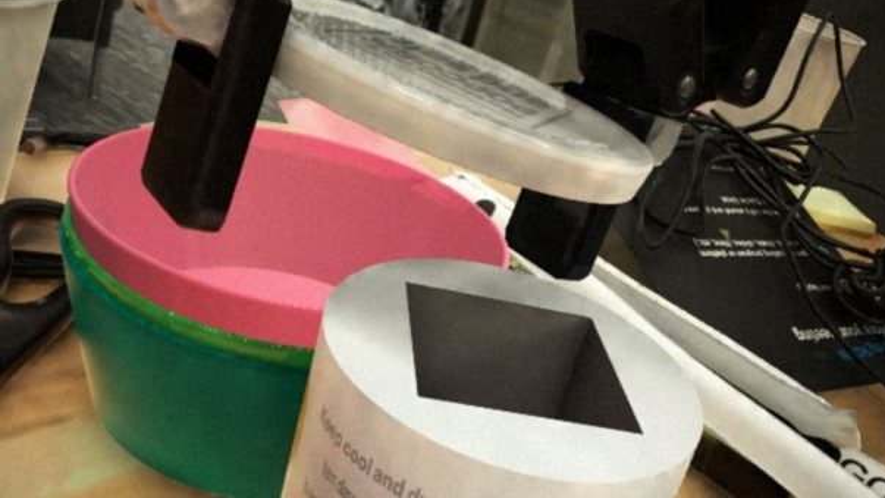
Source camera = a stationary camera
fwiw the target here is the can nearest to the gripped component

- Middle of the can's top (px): [516, 352]
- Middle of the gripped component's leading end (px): [436, 105]
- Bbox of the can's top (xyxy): [323, 257, 703, 481]
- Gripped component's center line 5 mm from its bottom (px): [446, 79]
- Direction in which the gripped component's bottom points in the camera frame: [-0.38, 0.88, 0.28]
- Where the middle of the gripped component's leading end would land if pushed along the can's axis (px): [382, 301]
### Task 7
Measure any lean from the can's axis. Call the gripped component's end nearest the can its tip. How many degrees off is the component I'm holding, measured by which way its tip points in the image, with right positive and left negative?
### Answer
-6°
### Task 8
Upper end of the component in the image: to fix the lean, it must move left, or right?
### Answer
left
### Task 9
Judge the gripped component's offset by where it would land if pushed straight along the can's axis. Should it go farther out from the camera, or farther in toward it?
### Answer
Farther in toward the camera, 3.9 mm.
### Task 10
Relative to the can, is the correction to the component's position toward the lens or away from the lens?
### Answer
Toward the lens
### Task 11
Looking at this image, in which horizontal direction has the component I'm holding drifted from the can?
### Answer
To the left.
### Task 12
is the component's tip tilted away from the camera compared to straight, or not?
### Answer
no
